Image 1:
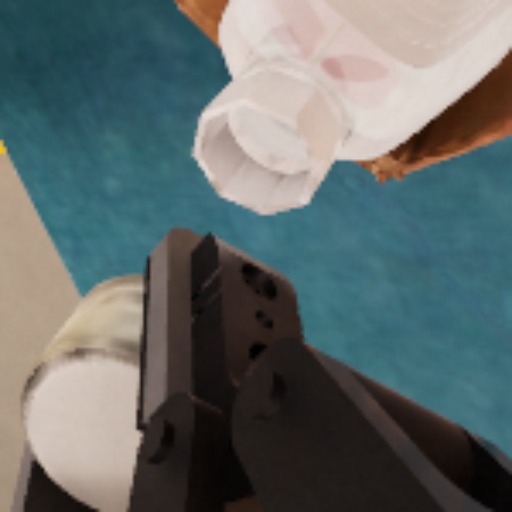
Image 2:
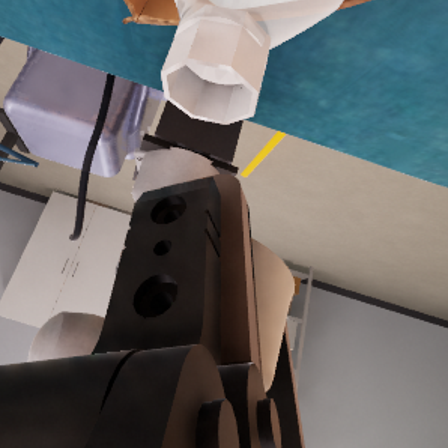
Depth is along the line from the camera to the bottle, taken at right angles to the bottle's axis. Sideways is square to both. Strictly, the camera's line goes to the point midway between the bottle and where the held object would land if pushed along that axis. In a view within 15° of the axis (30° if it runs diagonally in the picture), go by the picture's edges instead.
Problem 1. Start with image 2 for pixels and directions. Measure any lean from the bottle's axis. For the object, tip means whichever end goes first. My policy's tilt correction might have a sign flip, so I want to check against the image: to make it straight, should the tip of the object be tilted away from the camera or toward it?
The tip should be tilted toward the camera.

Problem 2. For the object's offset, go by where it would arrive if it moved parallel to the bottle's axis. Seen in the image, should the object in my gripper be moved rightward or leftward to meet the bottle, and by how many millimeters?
Leftward, 14.8 mm

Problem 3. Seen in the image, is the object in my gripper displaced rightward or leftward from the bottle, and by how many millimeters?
Rightward, 14.8 mm

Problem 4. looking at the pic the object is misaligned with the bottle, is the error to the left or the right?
to the right

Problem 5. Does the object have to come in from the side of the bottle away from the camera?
Yes

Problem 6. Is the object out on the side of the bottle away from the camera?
Yes

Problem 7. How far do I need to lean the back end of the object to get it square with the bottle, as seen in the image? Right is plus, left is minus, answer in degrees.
8°

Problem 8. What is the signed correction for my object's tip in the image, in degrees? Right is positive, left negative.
-8°

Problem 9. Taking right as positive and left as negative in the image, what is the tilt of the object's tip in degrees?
8°
